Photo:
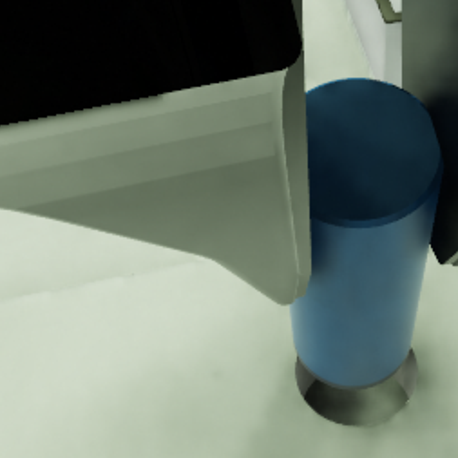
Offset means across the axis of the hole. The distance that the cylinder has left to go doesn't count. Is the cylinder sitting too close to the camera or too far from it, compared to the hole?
Too far
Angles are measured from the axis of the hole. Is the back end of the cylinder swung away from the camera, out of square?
No
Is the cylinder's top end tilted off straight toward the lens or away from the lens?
Toward the lens, 12 degrees.
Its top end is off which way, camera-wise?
Toward the camera.
